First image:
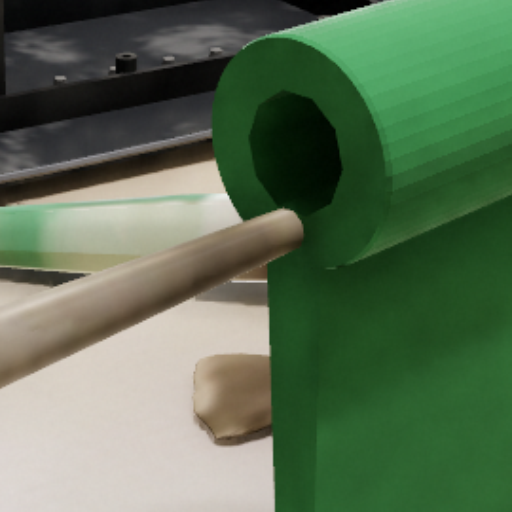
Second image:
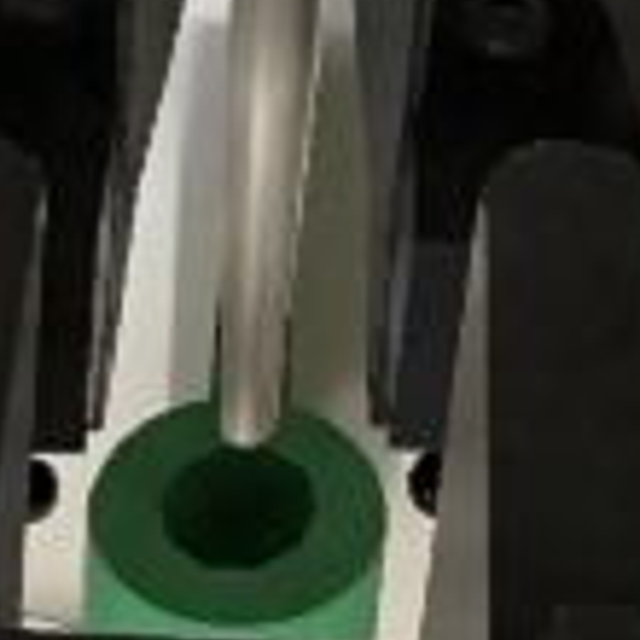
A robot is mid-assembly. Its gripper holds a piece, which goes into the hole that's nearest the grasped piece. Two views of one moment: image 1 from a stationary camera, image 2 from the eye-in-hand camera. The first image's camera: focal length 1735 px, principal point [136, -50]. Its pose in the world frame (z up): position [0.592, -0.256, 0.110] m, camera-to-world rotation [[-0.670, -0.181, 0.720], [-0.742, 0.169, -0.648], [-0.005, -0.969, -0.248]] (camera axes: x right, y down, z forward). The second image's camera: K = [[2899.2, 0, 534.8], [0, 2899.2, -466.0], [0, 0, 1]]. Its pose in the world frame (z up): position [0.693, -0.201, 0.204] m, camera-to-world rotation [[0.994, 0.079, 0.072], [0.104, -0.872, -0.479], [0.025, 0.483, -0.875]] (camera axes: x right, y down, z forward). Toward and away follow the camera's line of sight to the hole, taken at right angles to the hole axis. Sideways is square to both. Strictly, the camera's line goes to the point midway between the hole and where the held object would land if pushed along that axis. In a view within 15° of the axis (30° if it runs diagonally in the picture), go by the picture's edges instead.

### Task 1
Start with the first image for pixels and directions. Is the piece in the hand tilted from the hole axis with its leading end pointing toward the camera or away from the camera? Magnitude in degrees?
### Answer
0 deg
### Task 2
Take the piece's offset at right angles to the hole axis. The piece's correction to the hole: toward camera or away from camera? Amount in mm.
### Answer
Toward camera, 4 mm.
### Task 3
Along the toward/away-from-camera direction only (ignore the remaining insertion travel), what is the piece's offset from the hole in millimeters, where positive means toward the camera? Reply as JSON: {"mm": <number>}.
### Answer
{"mm": -4}
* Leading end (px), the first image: [287, 229]
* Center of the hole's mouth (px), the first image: [294, 153]
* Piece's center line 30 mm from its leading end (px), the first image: [34, 332]
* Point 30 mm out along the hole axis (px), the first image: [37, 245]
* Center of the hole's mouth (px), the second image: [238, 506]
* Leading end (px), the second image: [247, 425]
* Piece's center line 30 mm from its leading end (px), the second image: [269, 114]
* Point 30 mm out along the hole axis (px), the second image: [263, 192]
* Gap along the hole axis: 1 mm
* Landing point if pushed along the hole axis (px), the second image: [247, 430]
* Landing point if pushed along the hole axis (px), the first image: [291, 227]
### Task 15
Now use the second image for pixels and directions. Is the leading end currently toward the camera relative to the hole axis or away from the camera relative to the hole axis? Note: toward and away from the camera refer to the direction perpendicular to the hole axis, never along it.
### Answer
Away
